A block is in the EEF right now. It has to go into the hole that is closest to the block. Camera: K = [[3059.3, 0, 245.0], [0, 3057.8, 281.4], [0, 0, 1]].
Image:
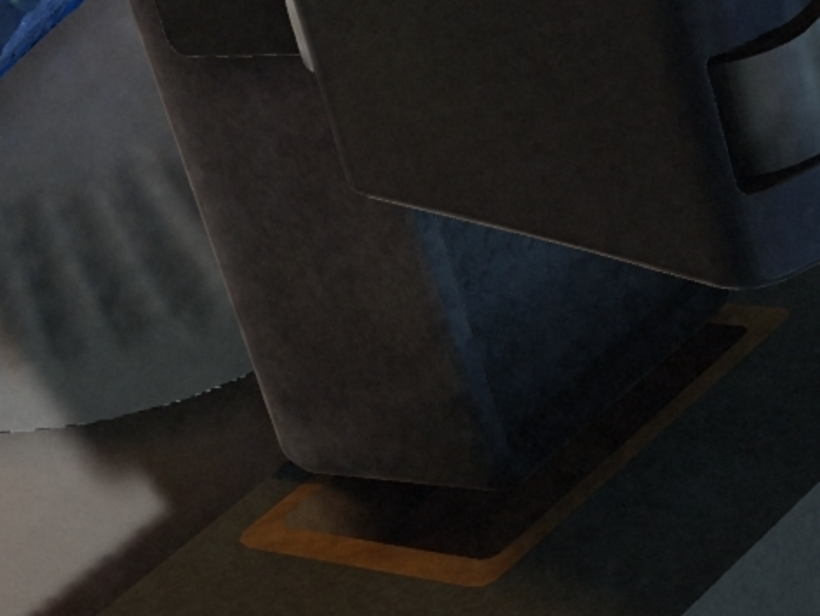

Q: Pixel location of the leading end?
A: (521, 390)

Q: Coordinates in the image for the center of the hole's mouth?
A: (517, 424)

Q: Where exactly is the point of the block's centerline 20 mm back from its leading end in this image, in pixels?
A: (473, 234)

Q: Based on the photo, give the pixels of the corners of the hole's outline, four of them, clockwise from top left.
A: (274, 525), (539, 307), (754, 326), (491, 561)

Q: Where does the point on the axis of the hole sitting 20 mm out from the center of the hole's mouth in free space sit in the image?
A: (469, 271)

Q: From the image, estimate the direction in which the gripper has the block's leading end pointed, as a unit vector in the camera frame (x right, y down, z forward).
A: [0.30, 0.89, 0.35]

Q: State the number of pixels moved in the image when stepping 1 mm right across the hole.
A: 8.8

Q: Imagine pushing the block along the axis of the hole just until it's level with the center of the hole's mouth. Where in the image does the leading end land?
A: (526, 406)

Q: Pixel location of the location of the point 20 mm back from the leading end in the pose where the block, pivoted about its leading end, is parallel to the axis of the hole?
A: (474, 236)

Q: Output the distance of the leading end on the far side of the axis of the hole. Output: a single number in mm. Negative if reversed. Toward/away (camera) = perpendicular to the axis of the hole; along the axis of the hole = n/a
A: 4

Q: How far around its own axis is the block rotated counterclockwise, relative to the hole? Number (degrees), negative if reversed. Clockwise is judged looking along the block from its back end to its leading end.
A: 1

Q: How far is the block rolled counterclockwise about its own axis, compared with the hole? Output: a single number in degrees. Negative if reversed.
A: 1

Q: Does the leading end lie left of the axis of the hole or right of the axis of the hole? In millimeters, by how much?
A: right, 2 mm

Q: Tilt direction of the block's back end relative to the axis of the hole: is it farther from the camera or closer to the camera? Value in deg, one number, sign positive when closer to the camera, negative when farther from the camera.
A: -2

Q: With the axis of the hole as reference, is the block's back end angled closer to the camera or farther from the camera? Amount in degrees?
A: farther, 2°
